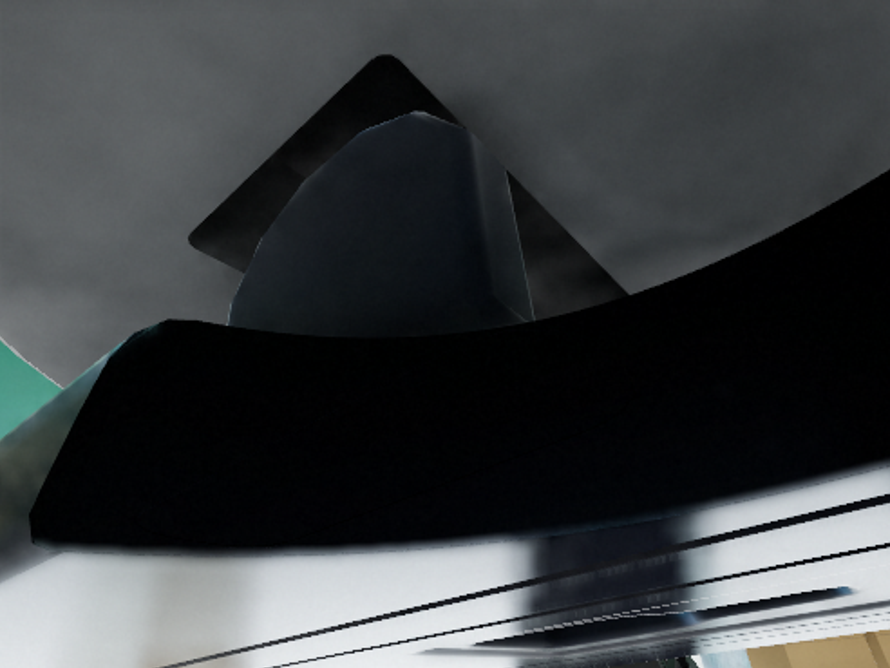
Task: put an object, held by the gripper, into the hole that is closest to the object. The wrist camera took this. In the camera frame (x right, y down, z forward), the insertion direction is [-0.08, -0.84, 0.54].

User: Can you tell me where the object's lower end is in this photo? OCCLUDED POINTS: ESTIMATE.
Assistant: (559, 332)
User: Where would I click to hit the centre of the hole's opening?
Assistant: (519, 333)
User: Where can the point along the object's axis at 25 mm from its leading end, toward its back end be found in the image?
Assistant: (617, 579)
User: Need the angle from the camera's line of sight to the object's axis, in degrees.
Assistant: 56.7°
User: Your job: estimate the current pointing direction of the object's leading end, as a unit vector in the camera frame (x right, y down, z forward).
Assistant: [-0.08, -0.83, 0.55]
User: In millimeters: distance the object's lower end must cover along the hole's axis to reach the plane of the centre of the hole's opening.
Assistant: 2 mm
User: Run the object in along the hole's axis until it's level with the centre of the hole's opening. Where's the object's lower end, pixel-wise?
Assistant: (555, 314)
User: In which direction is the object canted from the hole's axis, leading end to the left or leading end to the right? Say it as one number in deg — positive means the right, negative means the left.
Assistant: -0.5
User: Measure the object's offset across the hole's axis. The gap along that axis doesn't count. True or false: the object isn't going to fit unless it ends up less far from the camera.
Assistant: False
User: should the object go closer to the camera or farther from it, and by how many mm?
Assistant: farther from the camera, 2 mm
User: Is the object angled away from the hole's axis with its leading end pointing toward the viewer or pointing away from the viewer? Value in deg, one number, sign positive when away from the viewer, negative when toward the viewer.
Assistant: 1.1
